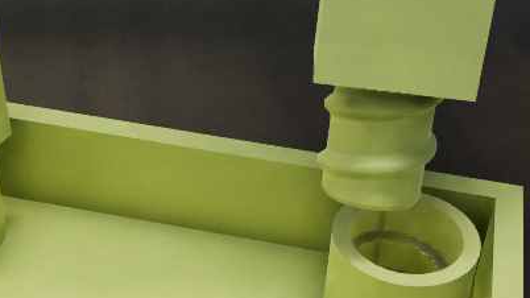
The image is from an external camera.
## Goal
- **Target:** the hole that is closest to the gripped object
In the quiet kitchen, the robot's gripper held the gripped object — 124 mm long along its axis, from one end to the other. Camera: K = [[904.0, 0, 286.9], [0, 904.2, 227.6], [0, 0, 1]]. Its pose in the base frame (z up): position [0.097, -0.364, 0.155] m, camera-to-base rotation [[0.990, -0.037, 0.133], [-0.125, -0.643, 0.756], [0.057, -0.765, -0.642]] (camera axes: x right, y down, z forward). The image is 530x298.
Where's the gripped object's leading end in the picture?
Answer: [370, 192]
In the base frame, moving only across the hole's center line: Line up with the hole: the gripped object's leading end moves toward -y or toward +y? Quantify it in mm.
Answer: 1.9 mm -y
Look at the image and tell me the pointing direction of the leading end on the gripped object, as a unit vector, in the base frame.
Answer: [-0.09, -0.28, -0.96]
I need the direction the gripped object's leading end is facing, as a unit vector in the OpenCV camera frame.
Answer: [-0.11, 0.92, 0.39]
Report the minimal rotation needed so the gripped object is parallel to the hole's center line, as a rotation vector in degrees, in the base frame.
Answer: [16, -5, 0]
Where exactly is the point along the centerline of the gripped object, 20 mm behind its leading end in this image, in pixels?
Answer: [385, 99]
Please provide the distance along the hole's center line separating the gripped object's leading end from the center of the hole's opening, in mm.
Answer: 10.3
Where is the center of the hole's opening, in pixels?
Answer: [406, 234]
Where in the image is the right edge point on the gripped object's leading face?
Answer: [420, 200]
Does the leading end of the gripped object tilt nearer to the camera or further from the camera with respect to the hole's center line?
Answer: nearer
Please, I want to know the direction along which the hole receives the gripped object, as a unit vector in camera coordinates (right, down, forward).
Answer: [-0.06, 0.76, 0.64]
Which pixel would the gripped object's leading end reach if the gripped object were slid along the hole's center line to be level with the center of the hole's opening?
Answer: [365, 230]
